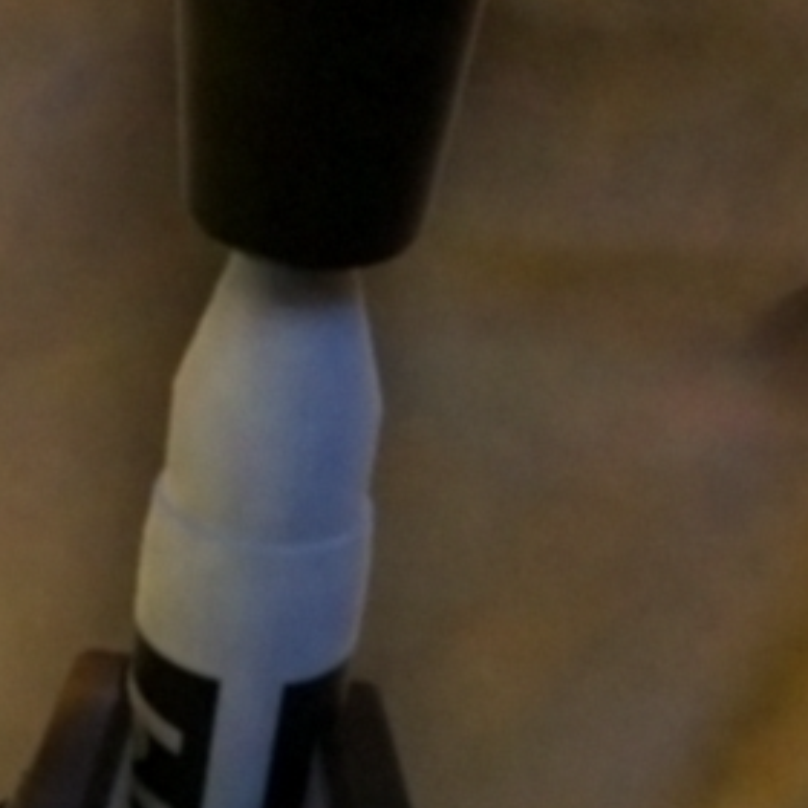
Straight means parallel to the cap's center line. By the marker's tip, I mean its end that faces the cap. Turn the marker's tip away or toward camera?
toward
